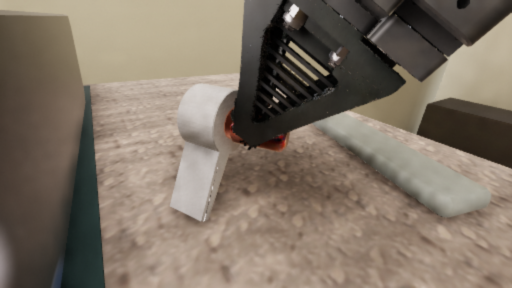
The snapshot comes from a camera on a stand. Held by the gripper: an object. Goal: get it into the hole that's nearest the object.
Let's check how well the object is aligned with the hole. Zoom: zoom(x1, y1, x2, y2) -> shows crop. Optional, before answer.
zoom(220, 80, 330, 190)
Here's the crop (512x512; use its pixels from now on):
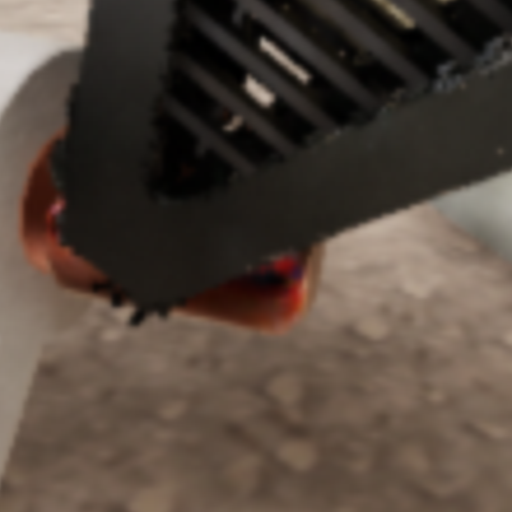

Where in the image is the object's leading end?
[63, 230]

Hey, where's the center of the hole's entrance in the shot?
[63, 200]

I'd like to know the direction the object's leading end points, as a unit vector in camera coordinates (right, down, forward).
[-0.93, -0.20, 0.29]

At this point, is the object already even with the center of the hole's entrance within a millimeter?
yes

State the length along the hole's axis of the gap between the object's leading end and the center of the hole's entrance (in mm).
1

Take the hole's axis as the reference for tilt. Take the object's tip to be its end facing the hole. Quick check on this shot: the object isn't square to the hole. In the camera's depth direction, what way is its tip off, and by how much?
Toward the camera, 8.0°

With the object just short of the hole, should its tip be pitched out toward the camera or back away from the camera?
Back away from the camera

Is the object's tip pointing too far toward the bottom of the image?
Yes
